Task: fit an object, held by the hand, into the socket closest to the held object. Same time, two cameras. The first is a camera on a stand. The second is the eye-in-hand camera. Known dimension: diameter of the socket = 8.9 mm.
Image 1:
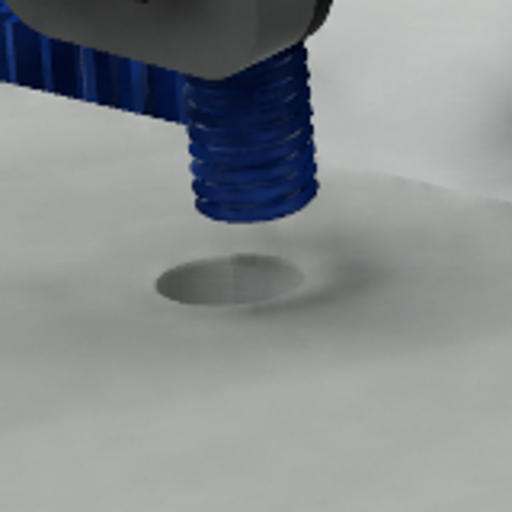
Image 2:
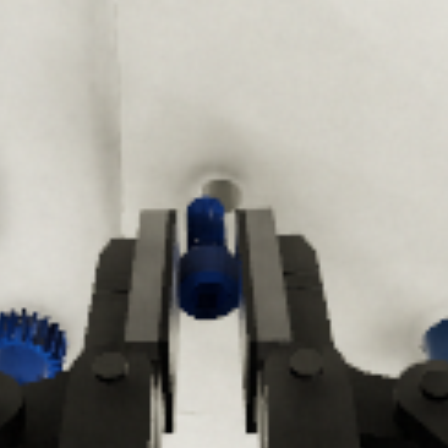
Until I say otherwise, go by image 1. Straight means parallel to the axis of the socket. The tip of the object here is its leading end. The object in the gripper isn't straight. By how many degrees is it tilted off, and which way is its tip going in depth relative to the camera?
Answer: 6°, tip away from the camera
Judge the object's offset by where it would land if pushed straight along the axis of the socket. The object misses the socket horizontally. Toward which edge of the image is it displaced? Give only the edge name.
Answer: right
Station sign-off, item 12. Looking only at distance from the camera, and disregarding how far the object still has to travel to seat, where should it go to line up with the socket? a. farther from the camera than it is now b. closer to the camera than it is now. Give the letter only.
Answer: b
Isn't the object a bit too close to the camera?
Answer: No
